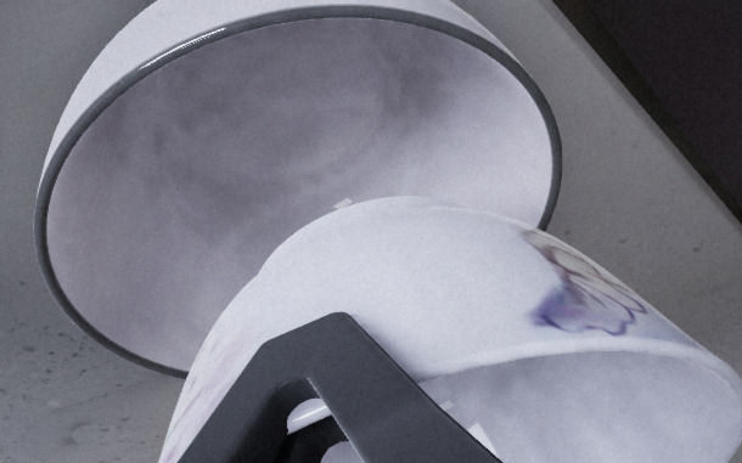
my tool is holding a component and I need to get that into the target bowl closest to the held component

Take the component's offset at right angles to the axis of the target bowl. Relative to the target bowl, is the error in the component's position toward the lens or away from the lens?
Away from the lens
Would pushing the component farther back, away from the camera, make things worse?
Yes
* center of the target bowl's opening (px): (317, 239)
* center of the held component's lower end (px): (376, 284)
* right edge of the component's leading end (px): (495, 249)
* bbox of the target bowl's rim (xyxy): [45, 22, 554, 381]
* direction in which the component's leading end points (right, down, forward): [-0.25, -0.73, 0.63]
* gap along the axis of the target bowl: 1.3 mm
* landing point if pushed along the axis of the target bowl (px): (375, 279)
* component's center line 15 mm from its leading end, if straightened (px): (392, 336)
